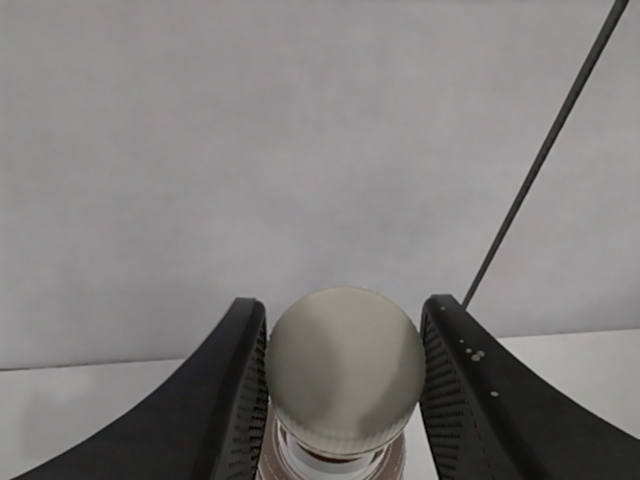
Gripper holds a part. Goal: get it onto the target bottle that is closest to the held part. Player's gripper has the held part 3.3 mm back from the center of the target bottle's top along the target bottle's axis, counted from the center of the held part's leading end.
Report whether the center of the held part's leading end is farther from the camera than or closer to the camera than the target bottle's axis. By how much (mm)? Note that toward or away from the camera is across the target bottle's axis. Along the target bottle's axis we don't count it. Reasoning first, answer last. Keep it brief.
Lower end at x=343, y=381, target bottle at x=336, y=411
Gap along the axis ≈ 3.3 mm
Pushed straight on, it lands at x=342, y=386
Its miss has a component of 26.1 px farther from the camera
Scale that way ≈ 4.55 px/mm
Offset = 26.1 / 4.55 = 5.7 mm
So: 5.7 mm farther
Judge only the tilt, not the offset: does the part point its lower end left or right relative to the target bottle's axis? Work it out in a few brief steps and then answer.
Lower end at x=343, y=381
10 mm back along its center line: x=344, y=365
If it were straight, that would be at x=346, y=363
The difference has a component of 1.5 px left
At about 5.04 px/mm, that's 1.5 / 5.04 = 0.3 mm
Its upper end leans asin(0.3 / 10) = 2° that way, so its lower end points right
So: right
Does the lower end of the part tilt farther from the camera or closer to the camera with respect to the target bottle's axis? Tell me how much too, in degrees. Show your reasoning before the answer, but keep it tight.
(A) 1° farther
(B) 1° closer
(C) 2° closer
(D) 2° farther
If it were straight, the part would be seen about 20° from end-on
It's seen about 18° from end-on
Its upper end leans 20 - 18 = 2° closer to the camera, so its lower end points farther from the camera
So: D
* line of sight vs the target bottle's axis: 17°
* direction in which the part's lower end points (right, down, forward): [0.00, 0.52, 0.86]
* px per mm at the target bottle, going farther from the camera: 4.7
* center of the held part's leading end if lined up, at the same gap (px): x=337, y=407
